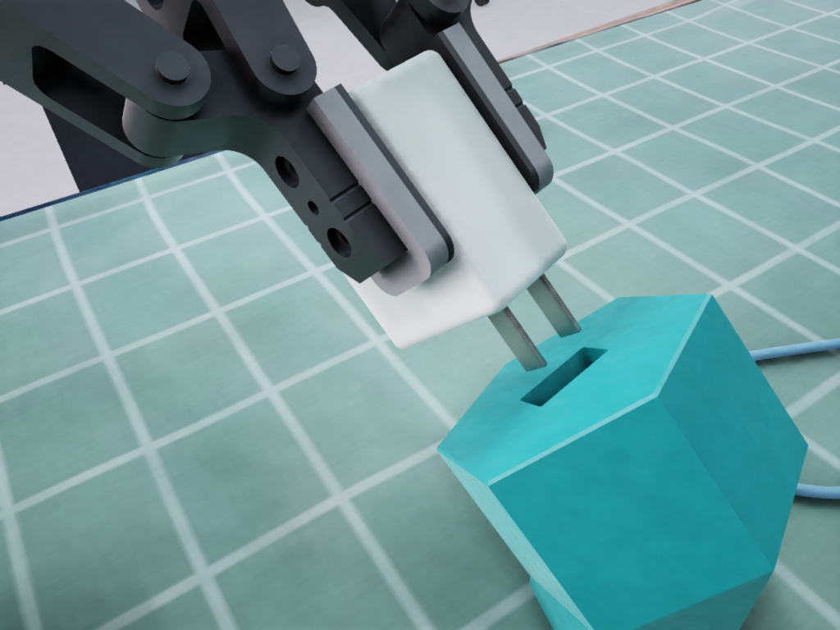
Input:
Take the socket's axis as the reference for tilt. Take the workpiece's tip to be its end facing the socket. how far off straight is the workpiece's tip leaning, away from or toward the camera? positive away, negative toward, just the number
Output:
-3°

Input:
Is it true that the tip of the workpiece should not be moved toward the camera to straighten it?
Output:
Yes

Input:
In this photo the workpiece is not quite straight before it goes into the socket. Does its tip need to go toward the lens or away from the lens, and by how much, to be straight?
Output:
Away from the lens, 3°

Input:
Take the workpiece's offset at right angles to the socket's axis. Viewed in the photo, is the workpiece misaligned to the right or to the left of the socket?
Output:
Right

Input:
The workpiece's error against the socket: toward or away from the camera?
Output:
Away

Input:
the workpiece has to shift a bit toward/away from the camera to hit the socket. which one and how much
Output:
toward, 1 mm
